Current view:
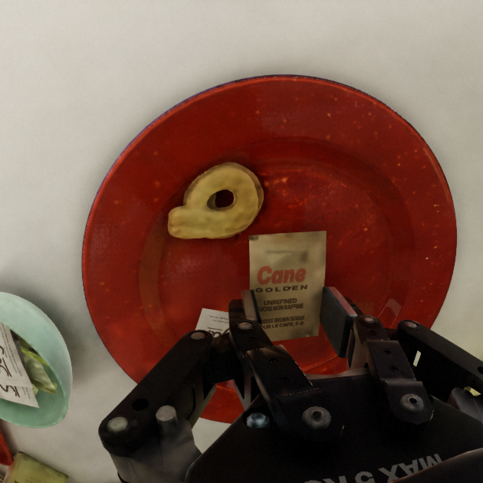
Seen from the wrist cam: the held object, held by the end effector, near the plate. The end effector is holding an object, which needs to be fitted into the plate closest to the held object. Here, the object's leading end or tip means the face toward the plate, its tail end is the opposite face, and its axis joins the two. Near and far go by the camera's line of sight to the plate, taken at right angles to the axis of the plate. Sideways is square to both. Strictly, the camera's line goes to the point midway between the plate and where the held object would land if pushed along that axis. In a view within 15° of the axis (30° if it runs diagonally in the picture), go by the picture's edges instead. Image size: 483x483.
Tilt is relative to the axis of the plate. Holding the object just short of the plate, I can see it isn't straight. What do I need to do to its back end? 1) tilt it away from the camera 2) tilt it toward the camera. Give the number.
1
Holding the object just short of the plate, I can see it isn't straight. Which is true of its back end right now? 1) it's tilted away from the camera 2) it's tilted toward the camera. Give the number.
2
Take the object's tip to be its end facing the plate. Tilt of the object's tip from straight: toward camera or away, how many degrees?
Away, 8°
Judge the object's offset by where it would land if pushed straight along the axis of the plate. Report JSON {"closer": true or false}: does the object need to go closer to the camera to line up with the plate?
{"closer": false}
